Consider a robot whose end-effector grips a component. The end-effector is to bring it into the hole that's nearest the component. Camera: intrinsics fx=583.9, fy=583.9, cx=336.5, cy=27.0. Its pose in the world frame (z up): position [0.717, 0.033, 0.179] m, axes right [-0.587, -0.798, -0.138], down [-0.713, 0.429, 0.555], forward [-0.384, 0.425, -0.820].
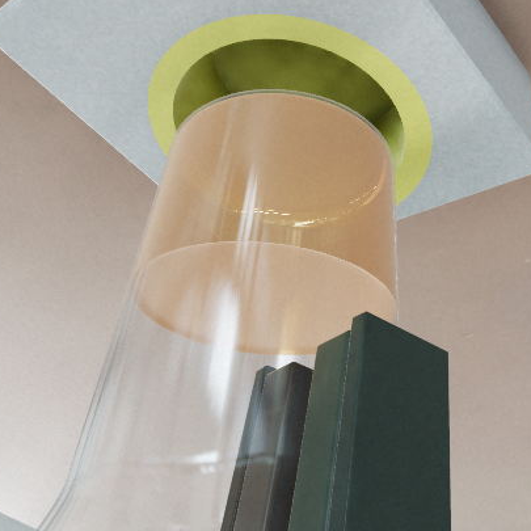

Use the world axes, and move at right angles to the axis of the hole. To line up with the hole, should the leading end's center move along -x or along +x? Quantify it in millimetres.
+x, 3.3 mm
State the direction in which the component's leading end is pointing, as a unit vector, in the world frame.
[0.17, 0.00, -0.99]
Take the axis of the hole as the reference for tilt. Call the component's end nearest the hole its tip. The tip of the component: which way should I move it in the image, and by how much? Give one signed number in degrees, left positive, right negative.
-7°
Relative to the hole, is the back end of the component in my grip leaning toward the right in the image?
Yes
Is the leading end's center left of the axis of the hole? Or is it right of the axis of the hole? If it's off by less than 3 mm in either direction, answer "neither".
neither
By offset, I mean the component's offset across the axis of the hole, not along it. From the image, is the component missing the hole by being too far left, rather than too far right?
No
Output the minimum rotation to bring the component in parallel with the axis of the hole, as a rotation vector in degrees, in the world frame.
[0, 10, 0]
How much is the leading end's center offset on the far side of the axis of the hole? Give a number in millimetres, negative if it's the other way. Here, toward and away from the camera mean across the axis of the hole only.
4.1
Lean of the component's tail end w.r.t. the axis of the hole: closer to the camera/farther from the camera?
farther
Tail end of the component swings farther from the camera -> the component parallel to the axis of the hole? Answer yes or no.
no
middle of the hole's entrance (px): [287, 135]
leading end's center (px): [283, 155]
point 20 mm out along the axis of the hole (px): [272, 183]
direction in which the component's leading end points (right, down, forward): [0.04, -0.67, 0.74]
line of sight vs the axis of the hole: 46°
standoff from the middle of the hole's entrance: 5.0 mm
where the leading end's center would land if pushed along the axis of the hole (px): [287, 144]
